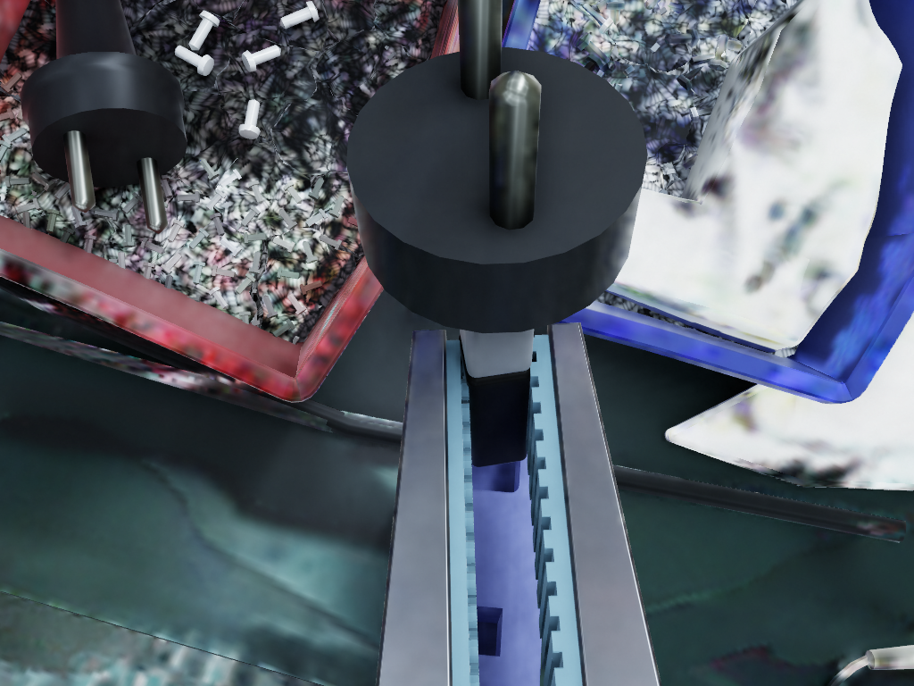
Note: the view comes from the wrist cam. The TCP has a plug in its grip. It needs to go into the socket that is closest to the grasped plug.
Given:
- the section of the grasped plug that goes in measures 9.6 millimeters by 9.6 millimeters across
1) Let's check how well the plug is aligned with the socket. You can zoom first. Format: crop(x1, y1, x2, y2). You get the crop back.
crop(340, 280, 630, 570)
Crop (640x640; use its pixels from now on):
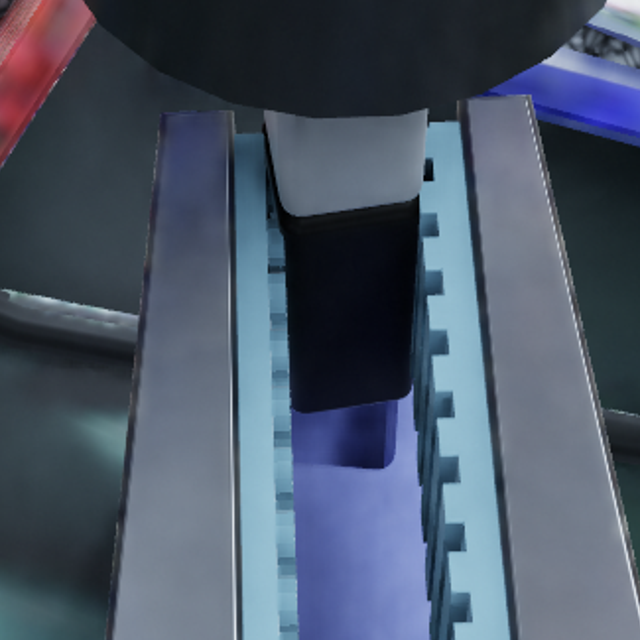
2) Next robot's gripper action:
Tilt the plug's rear end 5 deg right and 4 deg closer to the camera, pivoting on its leading end. Roll it 13 deg clockwise, as seen from its rear end. Move the plug 3 mm farther from the camera. Then guide it straight in.
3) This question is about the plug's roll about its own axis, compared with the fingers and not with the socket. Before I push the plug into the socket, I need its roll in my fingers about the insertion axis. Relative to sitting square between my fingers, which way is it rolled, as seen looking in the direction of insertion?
Counterclockwise
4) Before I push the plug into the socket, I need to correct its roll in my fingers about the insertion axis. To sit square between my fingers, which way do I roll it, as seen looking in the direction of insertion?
Clockwise
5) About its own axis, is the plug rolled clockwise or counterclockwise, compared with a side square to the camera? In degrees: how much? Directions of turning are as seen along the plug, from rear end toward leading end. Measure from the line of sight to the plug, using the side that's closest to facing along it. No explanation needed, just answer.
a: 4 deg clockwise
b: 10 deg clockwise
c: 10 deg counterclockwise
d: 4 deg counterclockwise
c
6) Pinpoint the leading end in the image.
(341, 356)
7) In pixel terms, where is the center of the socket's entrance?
(331, 401)
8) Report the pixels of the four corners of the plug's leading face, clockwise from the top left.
(270, 310), (392, 292), (416, 402), (289, 422)
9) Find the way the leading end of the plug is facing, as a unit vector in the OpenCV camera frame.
[0.03, 0.55, 0.83]
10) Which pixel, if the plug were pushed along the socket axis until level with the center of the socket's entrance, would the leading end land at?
(327, 434)
